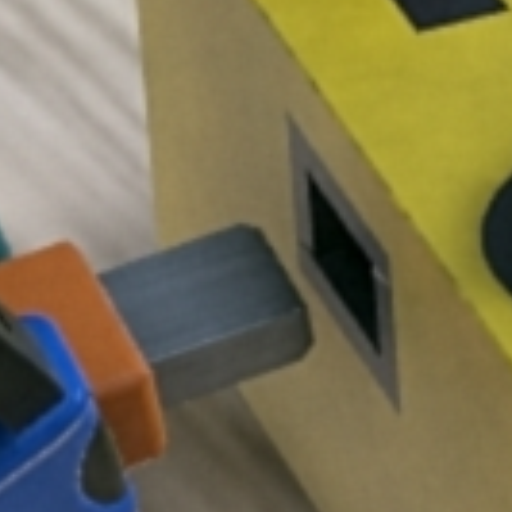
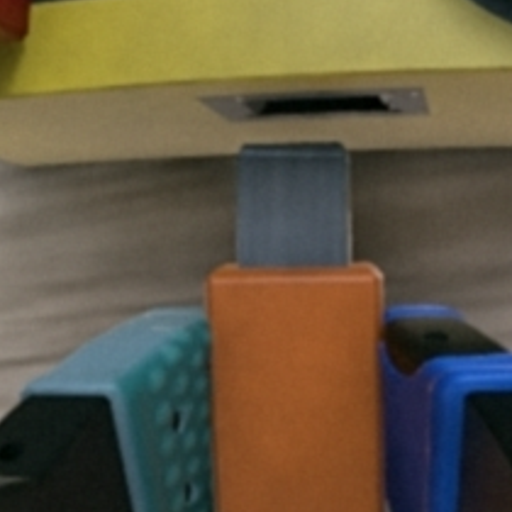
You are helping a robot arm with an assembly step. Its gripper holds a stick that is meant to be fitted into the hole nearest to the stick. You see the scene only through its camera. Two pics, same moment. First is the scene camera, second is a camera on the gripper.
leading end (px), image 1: [288, 285]
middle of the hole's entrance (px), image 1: [343, 262]
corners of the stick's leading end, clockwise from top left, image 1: [256, 214], [310, 304], [321, 356], [267, 266]
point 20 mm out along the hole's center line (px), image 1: [103, 322]
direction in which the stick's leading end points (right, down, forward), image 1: [0.93, -0.33, 0.16]
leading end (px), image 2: [293, 143]
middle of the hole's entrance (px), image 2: [318, 105]
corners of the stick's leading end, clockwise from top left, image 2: [234, 143], [347, 141], [349, 143], [242, 145]
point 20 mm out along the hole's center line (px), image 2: [319, 286]
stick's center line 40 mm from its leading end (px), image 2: [300, 483]
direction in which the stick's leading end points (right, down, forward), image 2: [-0.01, -0.99, -0.14]
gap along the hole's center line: 0.004 m
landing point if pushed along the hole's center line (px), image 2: [293, 112]
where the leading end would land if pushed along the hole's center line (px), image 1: [331, 274]
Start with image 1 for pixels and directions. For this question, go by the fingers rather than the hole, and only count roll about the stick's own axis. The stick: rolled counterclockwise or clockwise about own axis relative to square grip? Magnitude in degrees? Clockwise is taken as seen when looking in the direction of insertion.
counterclockwise, 2°
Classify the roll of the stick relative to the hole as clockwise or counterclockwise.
clockwise
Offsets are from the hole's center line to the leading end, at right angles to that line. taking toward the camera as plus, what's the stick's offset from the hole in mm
-5 mm
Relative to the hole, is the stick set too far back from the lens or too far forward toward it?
Too far back from the lens, 5 mm.
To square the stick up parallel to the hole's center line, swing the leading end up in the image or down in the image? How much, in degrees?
down, 6°
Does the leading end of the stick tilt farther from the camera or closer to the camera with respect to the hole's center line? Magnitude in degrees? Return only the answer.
closer, 5°
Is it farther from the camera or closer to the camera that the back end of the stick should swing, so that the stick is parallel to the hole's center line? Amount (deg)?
closer, 5°
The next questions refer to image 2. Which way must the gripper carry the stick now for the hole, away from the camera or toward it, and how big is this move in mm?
Toward the camera, 4 mm.
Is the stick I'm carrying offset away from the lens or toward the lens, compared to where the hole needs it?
It's offset away from the lens.
